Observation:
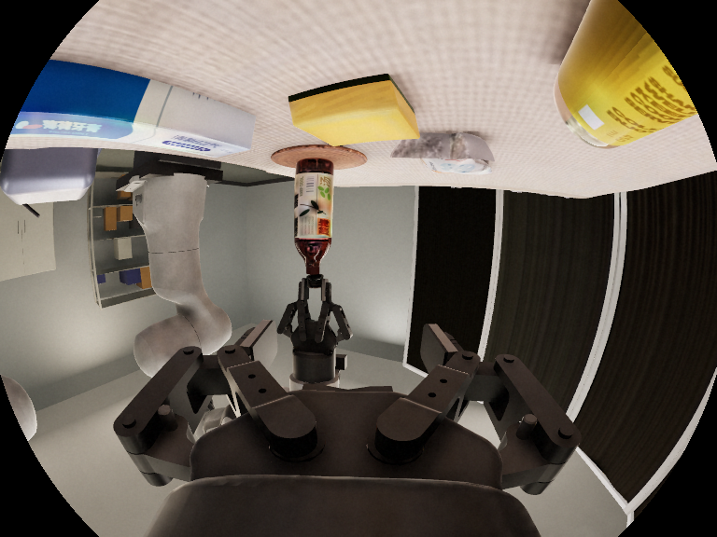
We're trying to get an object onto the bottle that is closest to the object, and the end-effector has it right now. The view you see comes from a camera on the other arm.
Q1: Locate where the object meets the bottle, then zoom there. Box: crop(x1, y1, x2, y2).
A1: crop(280, 240, 380, 340)
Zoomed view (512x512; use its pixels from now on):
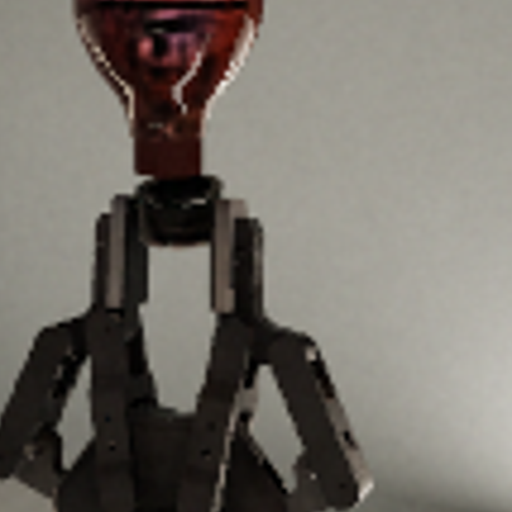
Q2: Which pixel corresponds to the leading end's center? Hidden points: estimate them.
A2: [178, 186]
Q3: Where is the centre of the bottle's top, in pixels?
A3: [167, 171]
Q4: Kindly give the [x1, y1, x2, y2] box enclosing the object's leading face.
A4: [134, 172, 222, 201]
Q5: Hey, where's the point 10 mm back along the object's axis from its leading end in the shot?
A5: [181, 214]
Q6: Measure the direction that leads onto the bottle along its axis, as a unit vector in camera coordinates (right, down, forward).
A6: [0.03, -0.98, -0.17]
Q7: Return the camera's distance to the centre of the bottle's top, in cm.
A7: 43.4 cm
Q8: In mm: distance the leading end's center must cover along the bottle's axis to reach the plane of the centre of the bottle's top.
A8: 7 mm
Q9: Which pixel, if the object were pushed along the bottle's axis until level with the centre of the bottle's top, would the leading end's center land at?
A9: [178, 167]
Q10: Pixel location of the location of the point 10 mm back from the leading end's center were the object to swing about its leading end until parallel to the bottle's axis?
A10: [178, 215]
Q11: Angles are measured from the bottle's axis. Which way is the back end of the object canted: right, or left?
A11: It's canted right.
